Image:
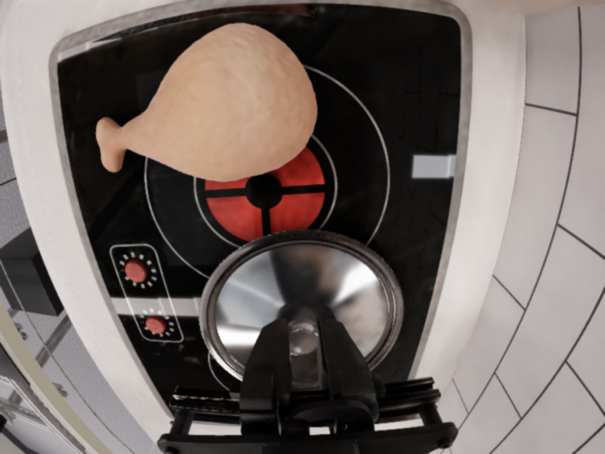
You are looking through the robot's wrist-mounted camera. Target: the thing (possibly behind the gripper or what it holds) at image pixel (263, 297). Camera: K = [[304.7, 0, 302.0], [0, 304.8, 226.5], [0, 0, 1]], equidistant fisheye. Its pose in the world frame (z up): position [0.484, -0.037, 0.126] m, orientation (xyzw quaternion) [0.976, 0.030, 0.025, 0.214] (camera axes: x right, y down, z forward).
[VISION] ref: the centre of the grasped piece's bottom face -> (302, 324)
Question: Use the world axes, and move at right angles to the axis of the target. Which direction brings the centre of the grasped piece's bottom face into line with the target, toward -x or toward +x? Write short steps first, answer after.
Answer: Move to the right ≈ -19.9 mm, along [1.00, 0.01, 0.00]
Move further from the camera ≈ -5.8 mm, along [0.01, -1.00, 0.00]
x: -19.9 × 1.0 + -5.8 × 0.01 = -20.0 mm
Answer: -x
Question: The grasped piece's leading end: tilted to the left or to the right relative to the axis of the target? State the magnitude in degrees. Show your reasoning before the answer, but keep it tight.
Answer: Leading end at (302, 324)
10 mm back along its center line: (303, 337)
If it were straight, that would be at (303, 338)
The difference has a component of 0.3 px to the right
At about 2.19 px/mm, that's 0.3 / 2.19 = 0.1 mm
Its back end leans asin(0.1 / 10) = 1° that way, so its leading end points to the left
Answer: 1 deg left
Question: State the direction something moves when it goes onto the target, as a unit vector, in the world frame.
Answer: [0.00, 0.00, -1.00]
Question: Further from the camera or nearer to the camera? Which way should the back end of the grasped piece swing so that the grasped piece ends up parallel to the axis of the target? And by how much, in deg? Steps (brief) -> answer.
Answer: If it were straight, the grasped piece would be seen about 43° from end-on
It's seen about 37° from end-on
Its back end leans 43 - 37 = 6° nearer to the camera, so its leading end points further from the camera
Answer: 6 deg further
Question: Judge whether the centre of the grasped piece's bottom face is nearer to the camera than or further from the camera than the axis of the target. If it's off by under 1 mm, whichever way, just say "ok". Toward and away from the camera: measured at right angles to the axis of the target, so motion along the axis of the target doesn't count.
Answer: further
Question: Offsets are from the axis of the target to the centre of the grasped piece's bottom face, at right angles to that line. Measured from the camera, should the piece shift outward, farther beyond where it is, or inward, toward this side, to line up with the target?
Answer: Inward
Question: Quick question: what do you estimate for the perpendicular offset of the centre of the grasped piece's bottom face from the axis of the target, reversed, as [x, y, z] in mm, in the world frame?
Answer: [-19.9, 5.6, 0.0]
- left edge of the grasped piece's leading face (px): (213, 320)
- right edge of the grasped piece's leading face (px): (388, 322)
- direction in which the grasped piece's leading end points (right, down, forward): [-0.05, -0.32, 0.94]
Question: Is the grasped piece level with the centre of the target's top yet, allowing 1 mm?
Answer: no
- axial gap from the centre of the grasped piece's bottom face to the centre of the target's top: 12.6 mm
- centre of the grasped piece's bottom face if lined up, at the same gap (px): (261, 314)
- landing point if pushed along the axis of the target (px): (301, 307)
